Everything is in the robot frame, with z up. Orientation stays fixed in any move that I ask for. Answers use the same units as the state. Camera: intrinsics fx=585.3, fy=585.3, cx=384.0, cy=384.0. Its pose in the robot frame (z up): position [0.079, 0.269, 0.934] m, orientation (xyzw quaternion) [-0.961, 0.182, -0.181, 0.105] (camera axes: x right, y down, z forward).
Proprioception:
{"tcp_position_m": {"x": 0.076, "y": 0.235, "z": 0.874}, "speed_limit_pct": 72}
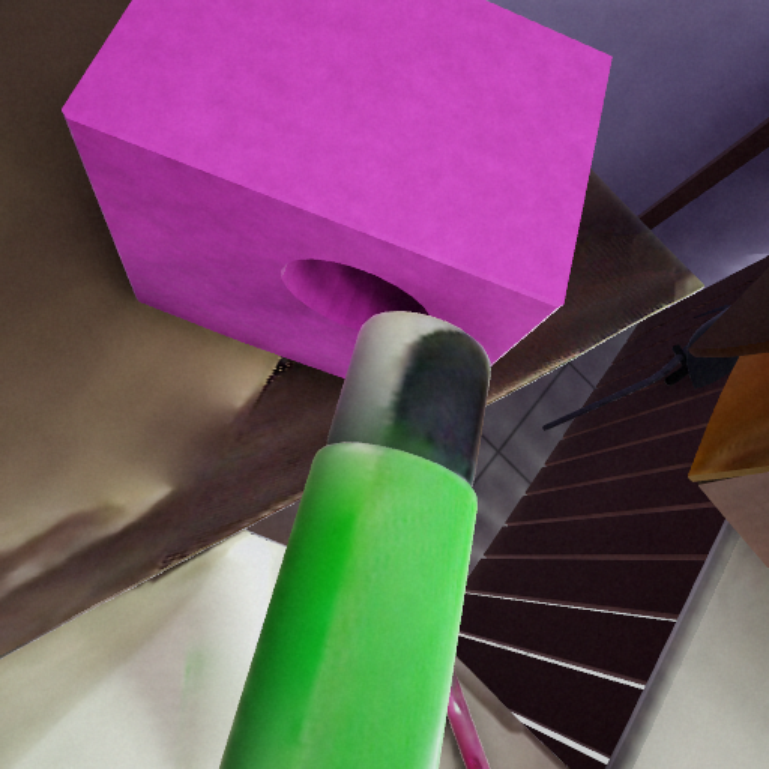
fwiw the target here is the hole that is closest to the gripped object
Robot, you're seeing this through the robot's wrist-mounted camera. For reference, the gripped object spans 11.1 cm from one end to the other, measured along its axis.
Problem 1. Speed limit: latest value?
72%
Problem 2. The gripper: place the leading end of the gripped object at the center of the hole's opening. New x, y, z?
{"x": 0.073, "y": 0.246, "z": 0.863}
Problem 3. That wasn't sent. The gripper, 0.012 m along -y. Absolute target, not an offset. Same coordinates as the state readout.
{"x": 0.076, "y": 0.223, "z": 0.874}
